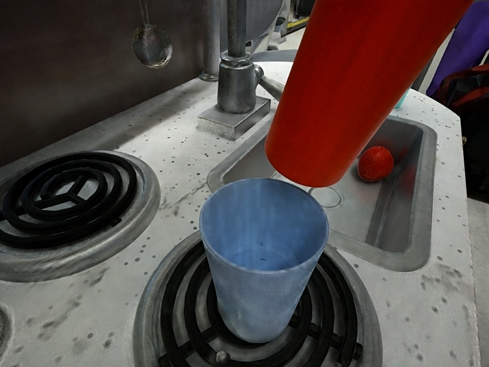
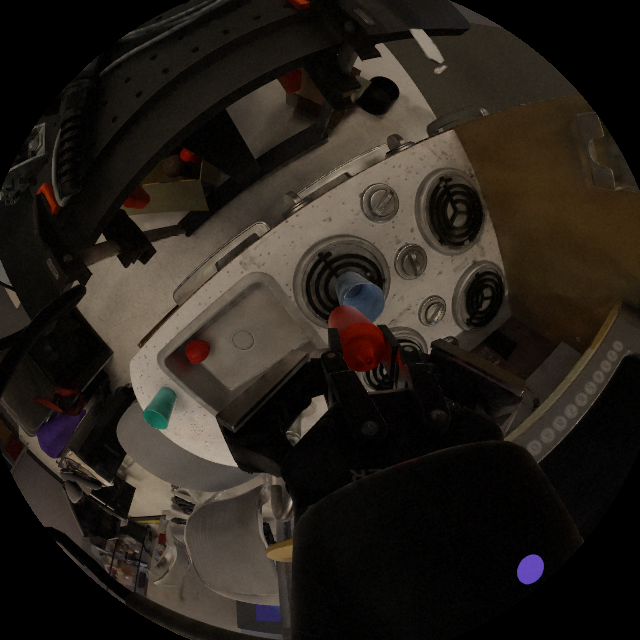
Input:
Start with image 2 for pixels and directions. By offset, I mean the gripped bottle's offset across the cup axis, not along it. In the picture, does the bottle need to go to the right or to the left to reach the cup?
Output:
It needs to go to the right.
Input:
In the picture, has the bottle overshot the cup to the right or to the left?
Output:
It has overshot to the left.
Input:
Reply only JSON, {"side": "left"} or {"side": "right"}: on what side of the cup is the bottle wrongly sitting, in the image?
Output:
{"side": "left"}
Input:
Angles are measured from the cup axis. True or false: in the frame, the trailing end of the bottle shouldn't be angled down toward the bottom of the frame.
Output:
False
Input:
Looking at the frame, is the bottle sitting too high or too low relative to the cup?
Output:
Too low
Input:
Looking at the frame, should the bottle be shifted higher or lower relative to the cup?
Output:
Higher
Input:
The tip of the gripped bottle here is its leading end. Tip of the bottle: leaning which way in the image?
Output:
Right
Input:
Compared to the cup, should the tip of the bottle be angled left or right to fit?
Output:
Left.
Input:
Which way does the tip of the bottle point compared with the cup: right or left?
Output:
Right
